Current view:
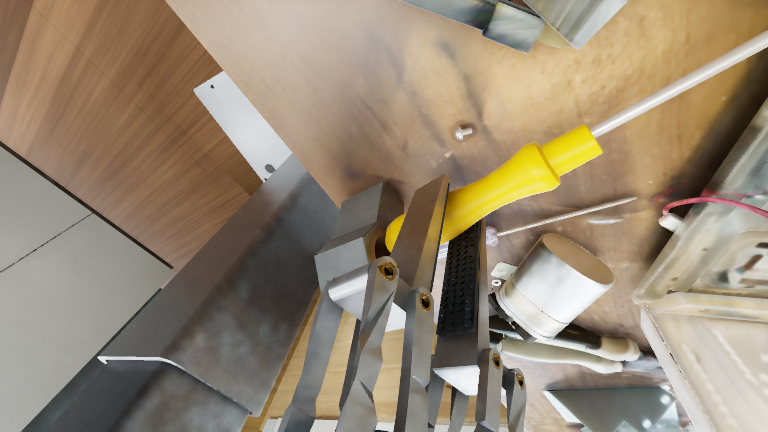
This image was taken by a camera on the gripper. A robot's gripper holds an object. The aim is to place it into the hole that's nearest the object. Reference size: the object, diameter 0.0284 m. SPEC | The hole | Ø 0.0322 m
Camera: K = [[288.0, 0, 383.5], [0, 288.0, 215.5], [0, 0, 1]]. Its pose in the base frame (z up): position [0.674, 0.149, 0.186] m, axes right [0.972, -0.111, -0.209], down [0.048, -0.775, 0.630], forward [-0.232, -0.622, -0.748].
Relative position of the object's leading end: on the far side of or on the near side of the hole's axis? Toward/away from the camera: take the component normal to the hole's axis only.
Far side

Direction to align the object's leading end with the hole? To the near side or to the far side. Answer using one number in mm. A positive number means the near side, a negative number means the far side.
+6

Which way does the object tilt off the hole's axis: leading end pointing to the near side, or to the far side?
Far side

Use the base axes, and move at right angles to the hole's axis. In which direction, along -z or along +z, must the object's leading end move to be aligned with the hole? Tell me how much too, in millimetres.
+z, 9 mm

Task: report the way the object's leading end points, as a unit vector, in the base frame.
[-0.78, -0.63, -0.01]

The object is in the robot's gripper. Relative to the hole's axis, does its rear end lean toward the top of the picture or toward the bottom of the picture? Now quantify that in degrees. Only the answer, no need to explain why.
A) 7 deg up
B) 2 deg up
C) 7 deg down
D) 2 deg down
A

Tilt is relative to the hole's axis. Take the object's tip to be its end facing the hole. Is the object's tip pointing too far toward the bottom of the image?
Yes

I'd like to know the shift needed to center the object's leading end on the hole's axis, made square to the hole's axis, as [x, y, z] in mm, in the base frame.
[1.0, -1.8, 9.5]

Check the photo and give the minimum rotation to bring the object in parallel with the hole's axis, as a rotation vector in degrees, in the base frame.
[0, 1, -10]
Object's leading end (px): (392, 244)
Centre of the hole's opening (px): (390, 257)
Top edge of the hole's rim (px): (382, 234)
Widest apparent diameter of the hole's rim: 50 px
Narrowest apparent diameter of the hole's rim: 26 px
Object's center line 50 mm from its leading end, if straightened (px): (461, 220)
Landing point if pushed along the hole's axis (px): (391, 245)
